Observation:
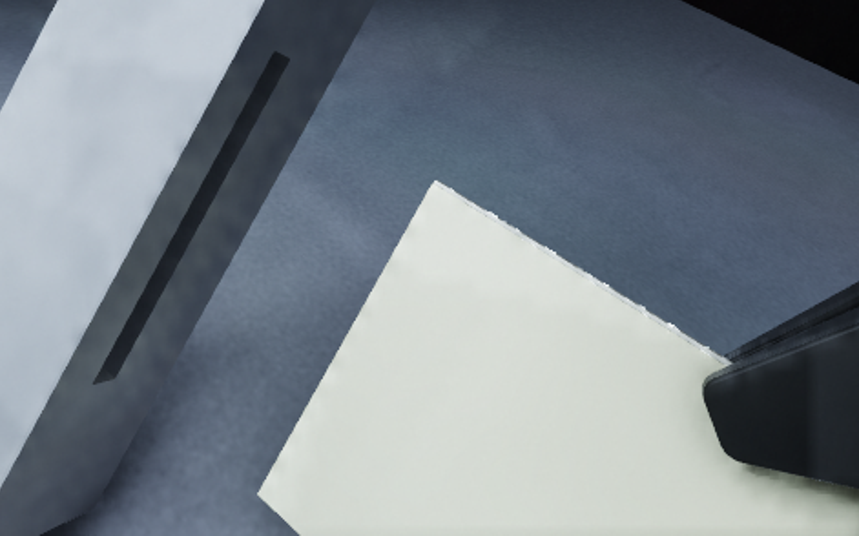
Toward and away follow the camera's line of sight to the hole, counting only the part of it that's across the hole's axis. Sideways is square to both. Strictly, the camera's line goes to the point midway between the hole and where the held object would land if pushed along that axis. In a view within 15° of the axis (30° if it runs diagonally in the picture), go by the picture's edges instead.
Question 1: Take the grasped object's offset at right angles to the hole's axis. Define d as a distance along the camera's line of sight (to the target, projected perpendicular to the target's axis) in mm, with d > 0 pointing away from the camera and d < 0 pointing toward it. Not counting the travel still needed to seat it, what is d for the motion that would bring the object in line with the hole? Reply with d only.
-11
